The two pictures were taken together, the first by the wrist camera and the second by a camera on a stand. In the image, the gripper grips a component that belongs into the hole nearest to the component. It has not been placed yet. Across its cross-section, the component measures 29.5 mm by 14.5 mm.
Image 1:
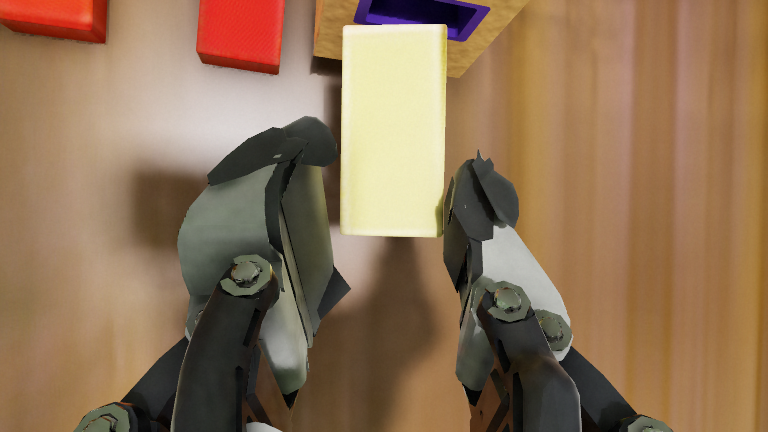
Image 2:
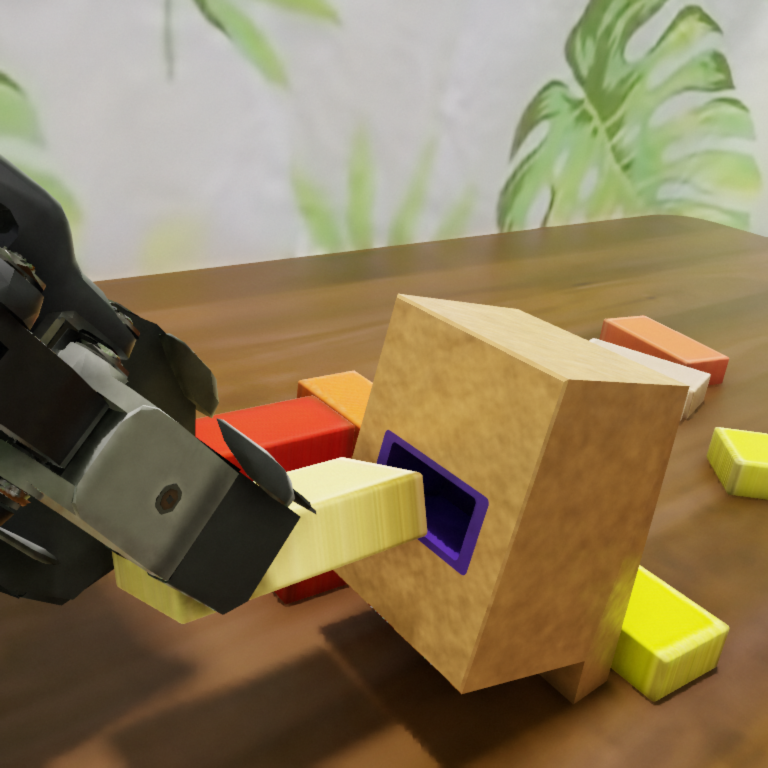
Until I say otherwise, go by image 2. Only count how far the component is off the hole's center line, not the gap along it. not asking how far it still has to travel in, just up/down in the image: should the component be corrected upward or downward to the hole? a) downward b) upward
a
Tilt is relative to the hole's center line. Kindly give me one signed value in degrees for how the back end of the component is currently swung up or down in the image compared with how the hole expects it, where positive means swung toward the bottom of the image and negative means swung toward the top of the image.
+11°
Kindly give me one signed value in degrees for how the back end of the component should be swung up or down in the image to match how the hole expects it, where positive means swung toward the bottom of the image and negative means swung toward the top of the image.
-11°
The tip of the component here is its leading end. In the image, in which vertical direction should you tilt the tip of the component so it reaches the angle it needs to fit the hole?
Down
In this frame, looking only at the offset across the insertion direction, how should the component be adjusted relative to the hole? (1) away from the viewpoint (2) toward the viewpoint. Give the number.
2
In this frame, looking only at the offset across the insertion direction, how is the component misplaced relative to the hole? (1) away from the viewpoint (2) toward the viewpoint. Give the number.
1
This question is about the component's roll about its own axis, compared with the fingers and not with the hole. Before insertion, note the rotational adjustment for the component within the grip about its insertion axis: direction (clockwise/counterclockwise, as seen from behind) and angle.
Clockwise, 3°
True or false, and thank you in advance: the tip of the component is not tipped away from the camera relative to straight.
True
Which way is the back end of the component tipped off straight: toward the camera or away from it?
The back end is tipped away from the camera.
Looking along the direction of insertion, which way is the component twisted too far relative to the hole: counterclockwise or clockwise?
counterclockwise
